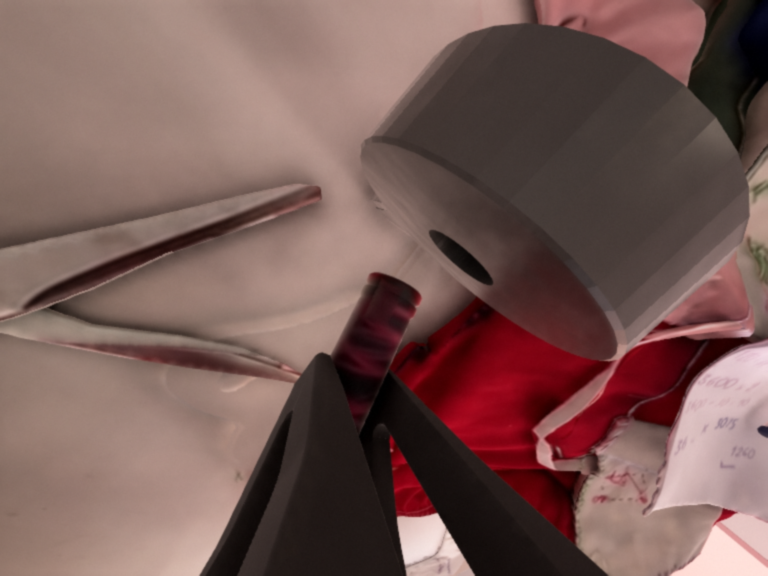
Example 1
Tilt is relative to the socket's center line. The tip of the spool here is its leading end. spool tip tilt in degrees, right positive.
-17.9

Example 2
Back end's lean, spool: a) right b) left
a

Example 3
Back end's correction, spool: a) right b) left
b

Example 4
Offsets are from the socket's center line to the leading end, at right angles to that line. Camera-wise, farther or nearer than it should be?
Farther

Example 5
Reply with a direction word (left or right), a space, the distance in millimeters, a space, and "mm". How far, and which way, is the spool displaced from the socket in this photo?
left 7.7 mm

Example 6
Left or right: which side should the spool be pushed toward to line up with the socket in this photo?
right

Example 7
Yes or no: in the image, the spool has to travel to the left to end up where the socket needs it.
No

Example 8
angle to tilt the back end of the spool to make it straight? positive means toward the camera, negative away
-13.6°
